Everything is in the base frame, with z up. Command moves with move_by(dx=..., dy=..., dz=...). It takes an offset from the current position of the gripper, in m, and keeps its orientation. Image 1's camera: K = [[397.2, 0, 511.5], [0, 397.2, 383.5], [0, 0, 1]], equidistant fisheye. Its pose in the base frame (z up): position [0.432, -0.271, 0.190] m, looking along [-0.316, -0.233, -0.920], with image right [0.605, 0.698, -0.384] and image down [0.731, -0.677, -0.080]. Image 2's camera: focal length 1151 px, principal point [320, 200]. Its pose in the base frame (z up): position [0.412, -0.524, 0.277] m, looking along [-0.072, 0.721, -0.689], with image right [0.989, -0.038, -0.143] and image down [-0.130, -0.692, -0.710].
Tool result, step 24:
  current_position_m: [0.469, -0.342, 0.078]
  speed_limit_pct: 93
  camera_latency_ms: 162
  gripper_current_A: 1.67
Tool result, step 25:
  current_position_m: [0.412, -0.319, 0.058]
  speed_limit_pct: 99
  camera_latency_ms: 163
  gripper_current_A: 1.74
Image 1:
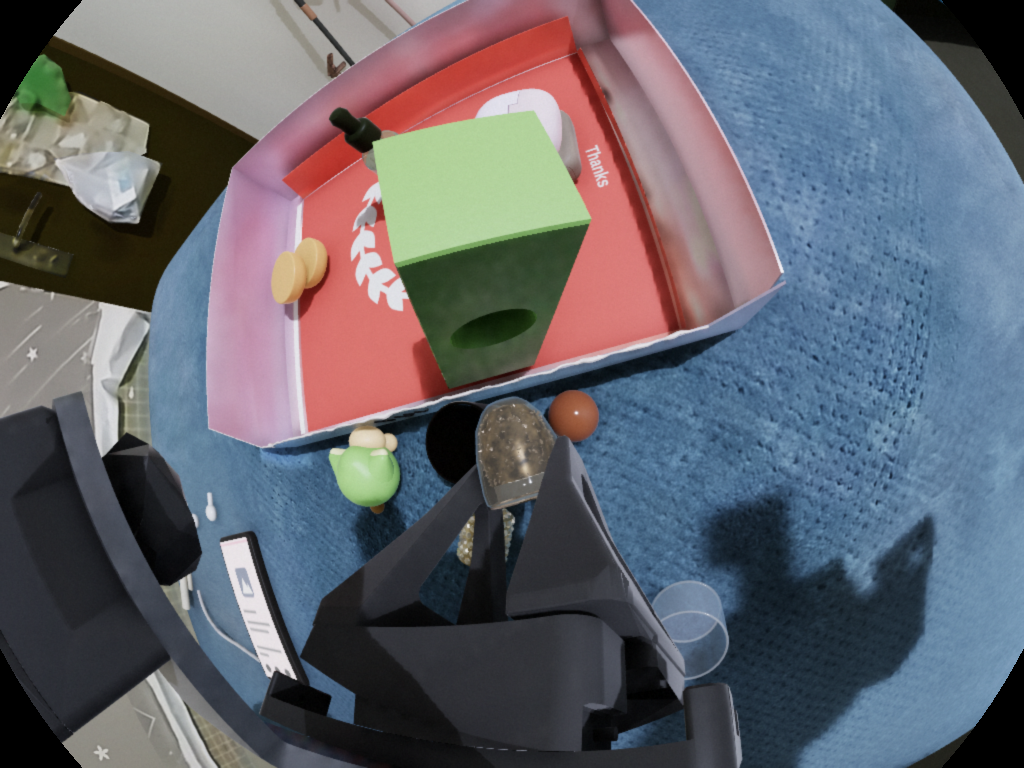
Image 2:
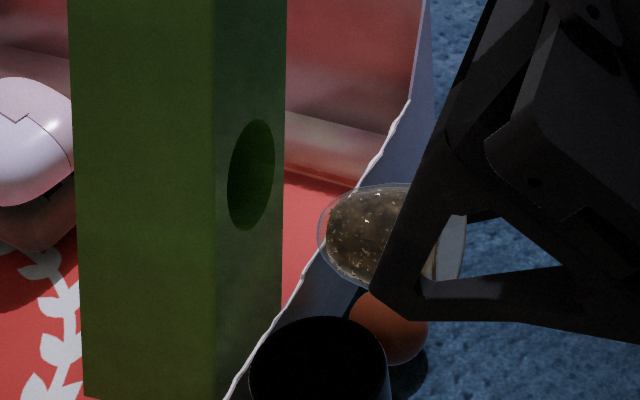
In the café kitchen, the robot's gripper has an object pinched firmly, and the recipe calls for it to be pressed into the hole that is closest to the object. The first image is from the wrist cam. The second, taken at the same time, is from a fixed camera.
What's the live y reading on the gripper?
-0.319

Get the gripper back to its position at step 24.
move_by(dx=0.057, dy=-0.023, dz=0.020)

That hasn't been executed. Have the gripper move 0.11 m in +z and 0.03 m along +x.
move_by(dx=0.030, dy=0.000, dz=0.110)

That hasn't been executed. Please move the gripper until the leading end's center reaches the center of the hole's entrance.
move_by(dx=-0.018, dy=0.016, dz=0.008)

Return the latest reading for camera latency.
163 ms
